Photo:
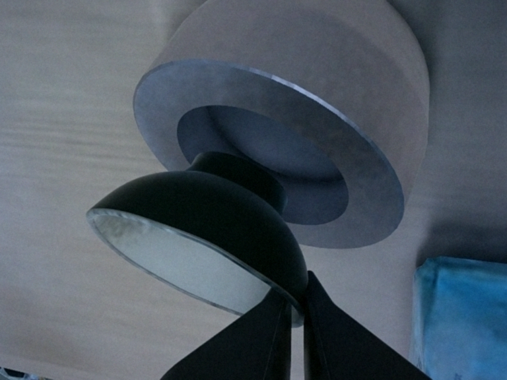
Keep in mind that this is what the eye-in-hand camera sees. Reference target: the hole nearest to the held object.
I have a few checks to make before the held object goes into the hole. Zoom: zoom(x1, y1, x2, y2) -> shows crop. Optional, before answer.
zoom(80, 0, 380, 300)
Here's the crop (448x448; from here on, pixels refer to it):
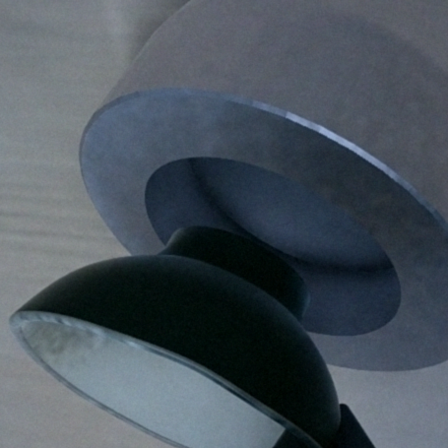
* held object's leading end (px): (239, 272)
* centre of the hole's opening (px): (267, 256)
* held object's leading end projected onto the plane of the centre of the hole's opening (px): (256, 239)

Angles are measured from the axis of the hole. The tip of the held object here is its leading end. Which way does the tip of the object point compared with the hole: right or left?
Left

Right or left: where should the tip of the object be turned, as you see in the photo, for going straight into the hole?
right
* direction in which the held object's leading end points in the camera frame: [0.40, -0.83, 0.39]

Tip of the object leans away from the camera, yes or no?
No
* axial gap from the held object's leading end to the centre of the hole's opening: 9.3 mm
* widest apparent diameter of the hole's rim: 280 px
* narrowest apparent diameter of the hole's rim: 136 px

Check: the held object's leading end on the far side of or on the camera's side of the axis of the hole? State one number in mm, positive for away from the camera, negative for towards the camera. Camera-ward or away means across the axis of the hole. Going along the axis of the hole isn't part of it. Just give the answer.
-4.6

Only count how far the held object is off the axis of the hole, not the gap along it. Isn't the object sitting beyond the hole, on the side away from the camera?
No

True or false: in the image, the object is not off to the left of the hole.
False

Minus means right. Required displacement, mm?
-4.0 mm
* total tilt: 4°
